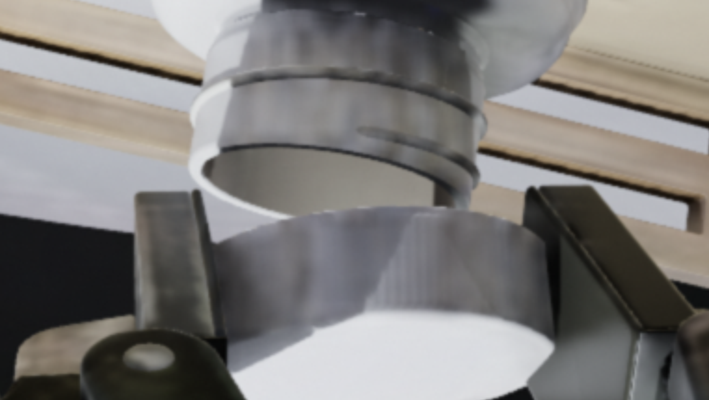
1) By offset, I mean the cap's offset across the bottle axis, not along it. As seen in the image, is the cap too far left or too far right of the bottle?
Too far right

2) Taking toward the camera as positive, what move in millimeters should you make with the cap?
-17.5 mm

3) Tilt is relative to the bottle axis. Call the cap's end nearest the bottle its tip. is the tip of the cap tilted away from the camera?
yes

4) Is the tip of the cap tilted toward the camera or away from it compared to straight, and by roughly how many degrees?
Away from the camera, 7°

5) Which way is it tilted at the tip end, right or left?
left

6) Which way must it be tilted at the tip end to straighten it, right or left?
right

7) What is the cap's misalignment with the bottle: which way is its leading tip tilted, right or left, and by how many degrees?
Left, 12 degrees
